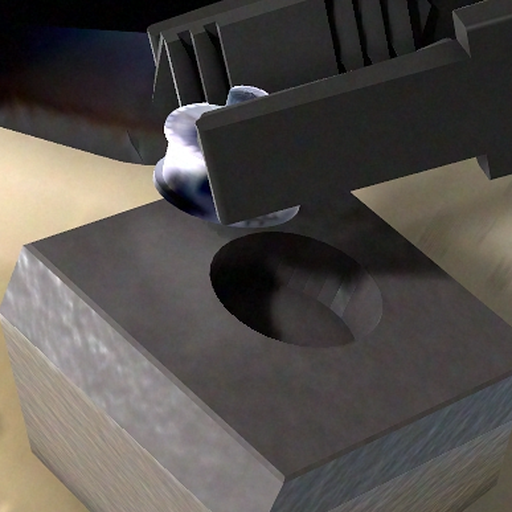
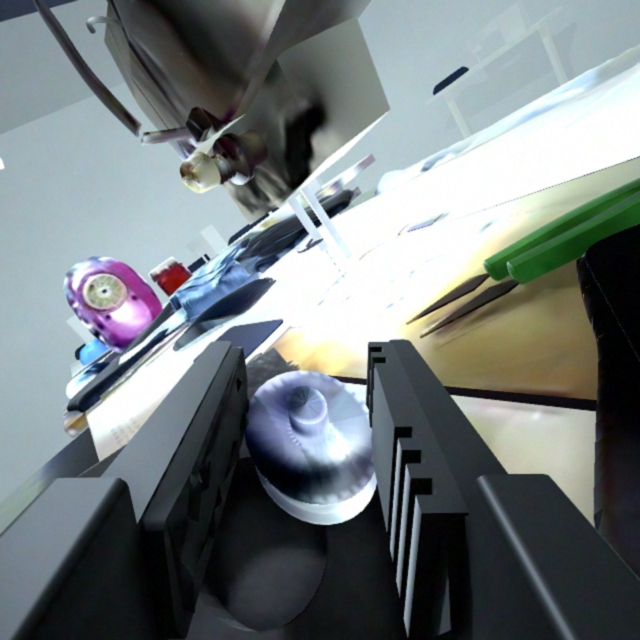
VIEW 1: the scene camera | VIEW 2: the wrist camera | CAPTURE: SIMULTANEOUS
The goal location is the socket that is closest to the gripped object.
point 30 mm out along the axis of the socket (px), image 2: (179,476)
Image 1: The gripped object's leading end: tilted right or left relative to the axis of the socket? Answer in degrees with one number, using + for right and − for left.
+5
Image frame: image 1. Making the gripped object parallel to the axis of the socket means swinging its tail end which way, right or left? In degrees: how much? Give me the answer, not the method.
right, 5°
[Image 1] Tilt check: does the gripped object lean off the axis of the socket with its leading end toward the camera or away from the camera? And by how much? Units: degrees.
toward, 7°
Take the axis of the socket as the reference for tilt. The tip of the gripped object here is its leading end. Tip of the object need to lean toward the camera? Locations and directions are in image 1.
No
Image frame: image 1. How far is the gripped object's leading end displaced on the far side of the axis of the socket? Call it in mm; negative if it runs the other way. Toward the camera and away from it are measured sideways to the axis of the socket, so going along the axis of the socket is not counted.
+6
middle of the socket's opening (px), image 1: (297,288)
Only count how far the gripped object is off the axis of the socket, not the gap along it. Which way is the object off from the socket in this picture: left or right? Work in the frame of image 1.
left
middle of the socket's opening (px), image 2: (253,532)
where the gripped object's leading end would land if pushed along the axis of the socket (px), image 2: (320,467)
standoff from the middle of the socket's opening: 6 mm
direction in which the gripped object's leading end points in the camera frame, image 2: [0.02, 0.67, 0.74]
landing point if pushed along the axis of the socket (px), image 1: (212,224)
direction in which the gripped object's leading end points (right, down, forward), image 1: [-0.26, 0.83, 0.49]
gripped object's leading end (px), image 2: (314,454)
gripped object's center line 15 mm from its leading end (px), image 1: (255,99)
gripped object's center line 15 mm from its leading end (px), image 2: (312,414)
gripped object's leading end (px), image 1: (226,190)
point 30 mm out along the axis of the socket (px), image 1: (373,124)
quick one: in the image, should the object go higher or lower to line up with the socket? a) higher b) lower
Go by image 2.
b
